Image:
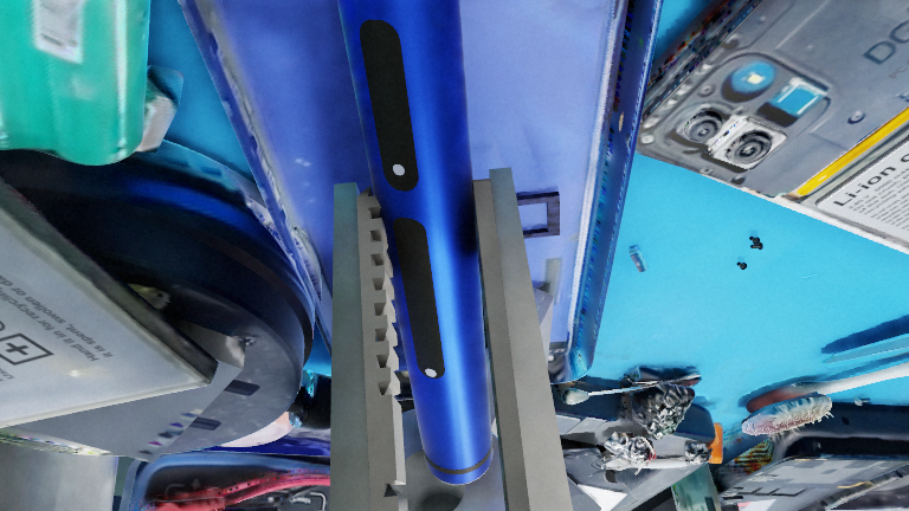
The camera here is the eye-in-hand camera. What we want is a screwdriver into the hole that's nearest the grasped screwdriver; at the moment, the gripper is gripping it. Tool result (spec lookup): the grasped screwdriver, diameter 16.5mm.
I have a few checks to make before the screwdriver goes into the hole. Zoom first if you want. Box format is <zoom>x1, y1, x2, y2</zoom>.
<zoom>260, 191, 580, 511</zoom>
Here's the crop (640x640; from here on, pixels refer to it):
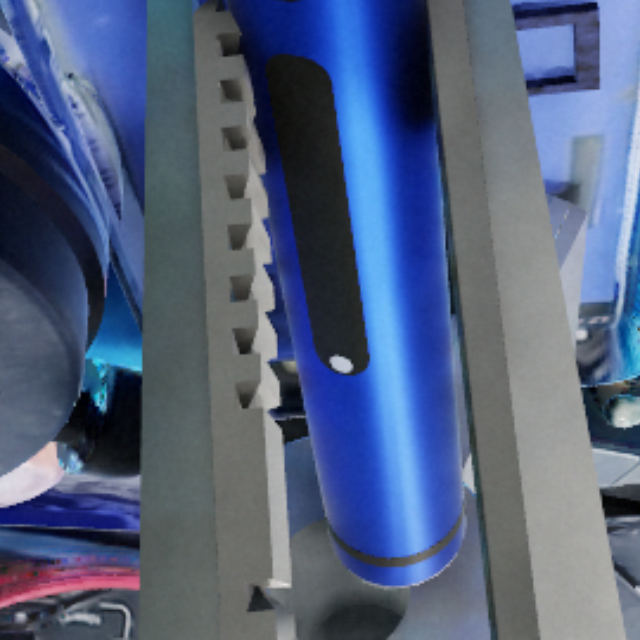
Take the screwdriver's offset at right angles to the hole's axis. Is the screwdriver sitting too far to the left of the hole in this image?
No
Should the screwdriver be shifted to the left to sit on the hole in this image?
Yes
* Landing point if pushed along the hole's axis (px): [400, 544]
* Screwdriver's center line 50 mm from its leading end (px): [360, 245]
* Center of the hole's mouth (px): [340, 584]
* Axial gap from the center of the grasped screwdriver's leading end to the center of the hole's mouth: 4.2 mm
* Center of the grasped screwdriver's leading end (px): [398, 532]
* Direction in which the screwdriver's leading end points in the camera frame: [0.08, 0.75, 0.66]
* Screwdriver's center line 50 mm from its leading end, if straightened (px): [365, 341]
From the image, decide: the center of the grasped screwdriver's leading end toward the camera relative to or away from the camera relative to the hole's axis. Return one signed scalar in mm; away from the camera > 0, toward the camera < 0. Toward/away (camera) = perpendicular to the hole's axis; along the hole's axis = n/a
+3.0
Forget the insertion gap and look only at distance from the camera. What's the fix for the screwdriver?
Move it toward the camera.
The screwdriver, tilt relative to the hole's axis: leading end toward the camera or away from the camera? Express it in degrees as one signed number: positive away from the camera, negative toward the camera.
-13
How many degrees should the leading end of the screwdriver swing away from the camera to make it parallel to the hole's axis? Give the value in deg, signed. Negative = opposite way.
+13
